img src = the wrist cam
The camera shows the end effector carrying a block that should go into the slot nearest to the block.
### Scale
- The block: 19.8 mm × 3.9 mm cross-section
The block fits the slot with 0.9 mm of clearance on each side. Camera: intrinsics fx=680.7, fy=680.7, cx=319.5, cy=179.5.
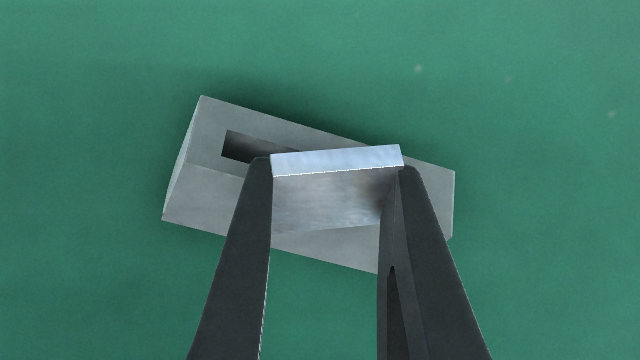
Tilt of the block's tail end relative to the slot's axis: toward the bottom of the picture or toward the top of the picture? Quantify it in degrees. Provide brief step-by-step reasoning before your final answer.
Leading end at (324, 219)
10 mm back along its center line: (330, 191)
If it were straight, that would be at (346, 198)
The difference has a component of 5.3 px toward the top of the picture
At about 5.71 px/mm, that's 5.3 / 5.71 = 0.9 mm
Its tail end leans asin(0.9 / 10) = 5° that way, so its leading end points toward the bottom of the picture
Answer: 5 degrees up

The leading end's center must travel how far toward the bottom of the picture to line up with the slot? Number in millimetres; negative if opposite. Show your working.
Leading end at (324, 219), slot at (280, 158)
Gap along the axis ≈ 4.8 mm
Pushed straight in, it lands at (315, 228)
Its miss has a component of 64.7 px toward the bottom of the picture
Scale that way ≈ 5.04 px/mm
Offset = 64.7 / 5.04 = 12.8 mm
Answer: -12.8

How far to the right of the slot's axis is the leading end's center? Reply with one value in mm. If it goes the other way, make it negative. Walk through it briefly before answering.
Leading end at (324, 219), slot at (280, 158)
Gap along the axis ≈ 4.8 mm
Pushed straight in, it lands at (315, 228)
Its miss has a component of 36.6 px right
Scale that way ≈ 5.29 px/mm
Offset = 36.6 / 5.29 = 6.9 mm
Answer: 6.9

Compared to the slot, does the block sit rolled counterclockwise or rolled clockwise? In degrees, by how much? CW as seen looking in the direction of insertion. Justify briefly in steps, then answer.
Across its leading end, its midline runs from (268, 224) to (380, 214)
Matched to the slot, that would run from (268, 211) to (381, 227)
So it's rolled about 15° counterclockwise
Answer: 15 degrees counterclockwise

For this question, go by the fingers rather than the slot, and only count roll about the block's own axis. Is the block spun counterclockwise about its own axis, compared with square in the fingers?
Yes
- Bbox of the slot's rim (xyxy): [220, 129, 336, 187]
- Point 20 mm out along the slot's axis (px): (316, 105)
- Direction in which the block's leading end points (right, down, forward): [-0.09, 0.50, 0.86]
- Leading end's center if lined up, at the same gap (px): (288, 147)
